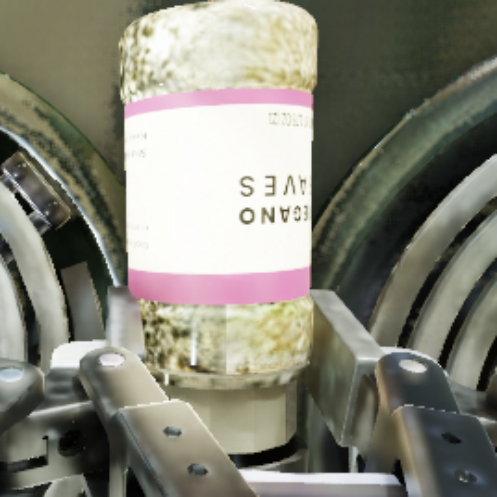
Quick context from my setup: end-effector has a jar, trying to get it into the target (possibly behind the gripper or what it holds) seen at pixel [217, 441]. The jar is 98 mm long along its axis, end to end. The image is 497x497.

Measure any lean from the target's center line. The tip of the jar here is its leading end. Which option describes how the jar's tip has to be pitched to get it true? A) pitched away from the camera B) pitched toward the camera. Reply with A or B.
B
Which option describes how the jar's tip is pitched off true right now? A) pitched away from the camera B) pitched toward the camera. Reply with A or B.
A
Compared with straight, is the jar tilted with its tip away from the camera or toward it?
It's tilted with its tip away from the camera.
